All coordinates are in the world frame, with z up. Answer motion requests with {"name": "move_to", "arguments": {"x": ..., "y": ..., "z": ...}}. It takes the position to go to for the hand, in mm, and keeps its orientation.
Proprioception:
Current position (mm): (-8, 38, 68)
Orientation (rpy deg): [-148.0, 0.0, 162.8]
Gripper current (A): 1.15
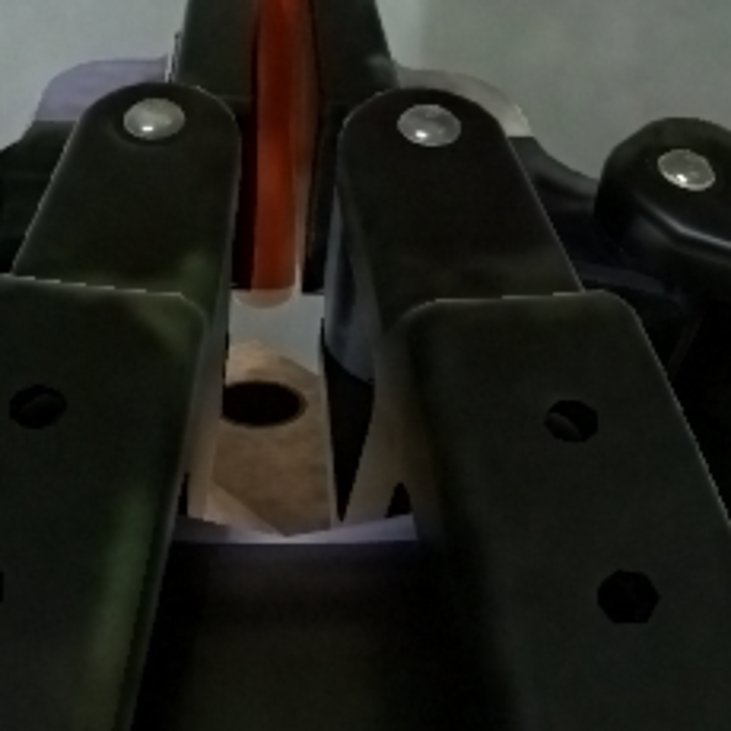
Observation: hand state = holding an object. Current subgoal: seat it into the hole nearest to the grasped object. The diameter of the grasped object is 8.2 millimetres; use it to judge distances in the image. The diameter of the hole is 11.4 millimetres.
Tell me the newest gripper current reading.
1.15 A
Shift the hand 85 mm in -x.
{"name": "move_to", "arguments": {"x": -93, "y": 38, "z": 68}}
